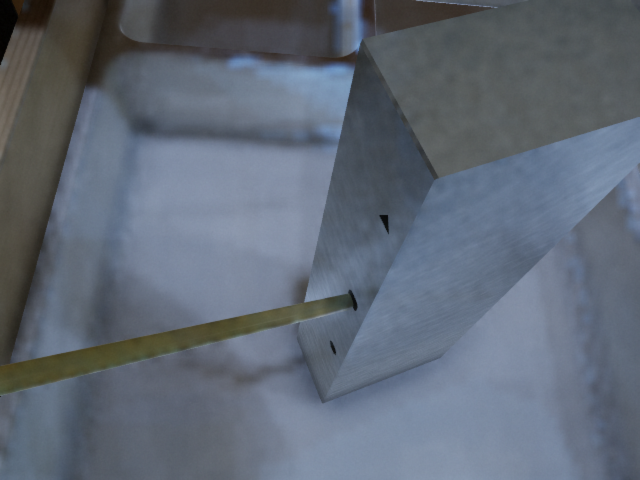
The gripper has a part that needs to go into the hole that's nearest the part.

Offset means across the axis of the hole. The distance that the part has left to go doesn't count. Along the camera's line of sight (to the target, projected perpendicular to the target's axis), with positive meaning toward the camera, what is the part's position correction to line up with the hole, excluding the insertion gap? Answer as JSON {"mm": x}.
{"mm": -2.9}
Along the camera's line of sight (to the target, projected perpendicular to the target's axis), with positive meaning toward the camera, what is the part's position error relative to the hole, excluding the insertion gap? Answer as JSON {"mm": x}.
{"mm": 2.9}
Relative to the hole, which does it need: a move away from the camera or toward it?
away
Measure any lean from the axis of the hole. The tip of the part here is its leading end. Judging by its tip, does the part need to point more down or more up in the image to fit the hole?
up
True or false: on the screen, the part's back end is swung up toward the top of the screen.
True
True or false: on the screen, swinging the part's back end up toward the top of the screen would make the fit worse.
True
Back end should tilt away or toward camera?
away
